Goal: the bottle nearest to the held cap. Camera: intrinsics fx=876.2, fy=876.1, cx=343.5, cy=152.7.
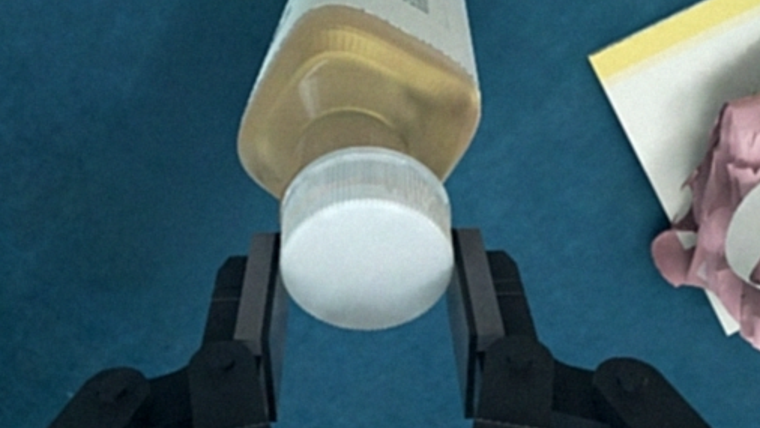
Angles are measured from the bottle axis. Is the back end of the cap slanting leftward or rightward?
It slants rightward.

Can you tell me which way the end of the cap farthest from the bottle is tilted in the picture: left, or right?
Right

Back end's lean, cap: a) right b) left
a

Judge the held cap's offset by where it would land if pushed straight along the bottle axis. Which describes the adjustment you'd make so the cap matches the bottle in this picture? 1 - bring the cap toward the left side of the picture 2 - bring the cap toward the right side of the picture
1

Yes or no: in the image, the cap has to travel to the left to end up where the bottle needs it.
Yes

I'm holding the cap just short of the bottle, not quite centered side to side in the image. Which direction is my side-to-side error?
Rightward.

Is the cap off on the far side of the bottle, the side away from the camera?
No

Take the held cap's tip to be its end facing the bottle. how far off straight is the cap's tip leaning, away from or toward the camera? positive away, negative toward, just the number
-5°

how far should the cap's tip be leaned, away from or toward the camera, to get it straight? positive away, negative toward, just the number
+5°
